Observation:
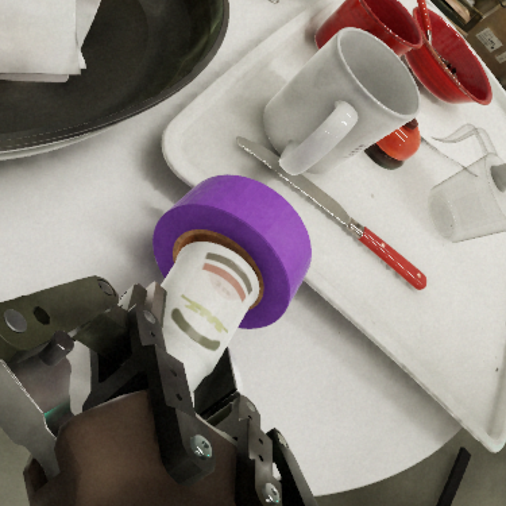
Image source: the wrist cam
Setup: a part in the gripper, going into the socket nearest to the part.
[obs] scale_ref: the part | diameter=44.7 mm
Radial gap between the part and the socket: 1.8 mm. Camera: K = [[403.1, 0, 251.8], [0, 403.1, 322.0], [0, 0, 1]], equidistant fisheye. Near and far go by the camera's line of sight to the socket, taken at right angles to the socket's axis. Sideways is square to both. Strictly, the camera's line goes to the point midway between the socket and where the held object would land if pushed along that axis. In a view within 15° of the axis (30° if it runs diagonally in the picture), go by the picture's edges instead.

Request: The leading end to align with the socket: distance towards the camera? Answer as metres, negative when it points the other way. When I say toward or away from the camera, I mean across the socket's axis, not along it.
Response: -0.0048

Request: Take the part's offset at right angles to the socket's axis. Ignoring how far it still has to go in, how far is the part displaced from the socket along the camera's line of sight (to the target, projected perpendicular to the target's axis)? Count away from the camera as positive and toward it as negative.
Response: -4.8 mm
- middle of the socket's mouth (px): (216, 273)
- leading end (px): (218, 275)
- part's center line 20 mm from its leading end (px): (200, 304)
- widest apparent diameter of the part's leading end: 89 px
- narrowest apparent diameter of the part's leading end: 54 px
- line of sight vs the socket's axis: 51°
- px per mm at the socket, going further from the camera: 1.2
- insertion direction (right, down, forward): [0.43, -0.68, 0.59]
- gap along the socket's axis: 0.0041 m
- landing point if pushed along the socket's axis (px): (222, 270)
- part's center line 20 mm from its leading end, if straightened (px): (197, 301)
